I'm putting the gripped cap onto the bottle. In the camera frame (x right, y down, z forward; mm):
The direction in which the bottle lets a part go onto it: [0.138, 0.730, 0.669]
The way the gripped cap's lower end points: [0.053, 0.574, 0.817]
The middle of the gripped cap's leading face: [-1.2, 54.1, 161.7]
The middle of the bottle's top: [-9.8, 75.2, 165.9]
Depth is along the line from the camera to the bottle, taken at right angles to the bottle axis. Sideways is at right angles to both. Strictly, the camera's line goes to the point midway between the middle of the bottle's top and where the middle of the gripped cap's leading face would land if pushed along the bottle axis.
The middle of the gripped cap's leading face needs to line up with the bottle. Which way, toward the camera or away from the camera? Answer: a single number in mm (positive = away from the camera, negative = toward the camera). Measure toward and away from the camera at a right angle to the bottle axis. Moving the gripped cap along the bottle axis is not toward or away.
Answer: -6.8
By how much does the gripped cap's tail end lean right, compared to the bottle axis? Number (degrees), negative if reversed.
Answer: 0
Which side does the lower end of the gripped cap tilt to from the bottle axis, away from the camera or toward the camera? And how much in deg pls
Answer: 13° away
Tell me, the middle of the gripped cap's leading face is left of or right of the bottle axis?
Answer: right
